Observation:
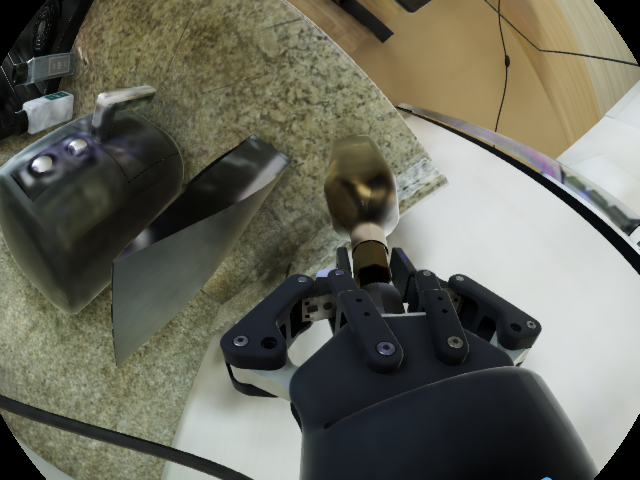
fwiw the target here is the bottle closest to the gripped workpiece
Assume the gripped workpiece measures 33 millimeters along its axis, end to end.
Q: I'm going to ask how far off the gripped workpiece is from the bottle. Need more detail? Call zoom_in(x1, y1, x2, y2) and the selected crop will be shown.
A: zoom_in(320, 240, 420, 340)
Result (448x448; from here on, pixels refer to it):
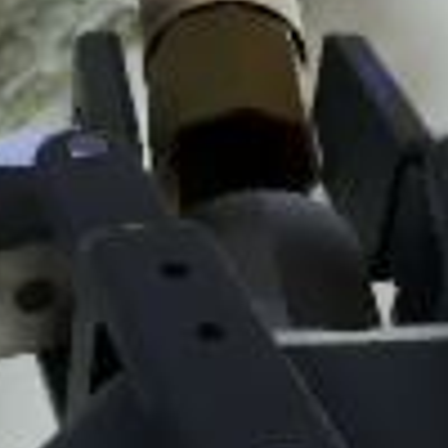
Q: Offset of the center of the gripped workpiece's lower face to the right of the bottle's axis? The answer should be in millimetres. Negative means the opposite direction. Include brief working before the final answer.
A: Leading end at (246, 269), bottle at (238, 175)
Gap along the axis ≈ 17.0 mm
Pushed straight on, it lands at (237, 183)
Its miss has a component of 1.9 px to the left
Scale that way ≈ 6.87 px/mm
Offset = 1.9 / 6.87 = 0.3 mm
=> -0.3
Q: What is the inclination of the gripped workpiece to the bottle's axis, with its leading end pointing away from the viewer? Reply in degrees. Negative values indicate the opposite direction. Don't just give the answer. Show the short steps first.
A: If it were straight, the gripped workpiece would be seen about 48° from end-on
It's seen about 47° from end-on
Its rear end leans 48 - 47 = 1° toward the viewer, so its leading end points away from the viewer
=> +1
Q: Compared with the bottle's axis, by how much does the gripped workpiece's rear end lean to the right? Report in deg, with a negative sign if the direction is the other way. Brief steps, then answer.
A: Leading end at (246, 269)
10 mm back along its center line: (257, 325)
If it were straight, that would be at (252, 326)
The difference has a component of 5.1 px to the right
At about 7.79 px/mm, that's 5.1 / 7.79 = 0.7 mm
Its rear end leans asin(0.7 / 10) = 4° that way, so its leading end points to the left
=> +4
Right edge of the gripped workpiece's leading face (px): (358, 249)
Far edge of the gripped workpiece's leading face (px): (253, 341)
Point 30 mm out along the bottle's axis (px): (255, 336)
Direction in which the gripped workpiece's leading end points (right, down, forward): [0.02, -0.54, 0.84]
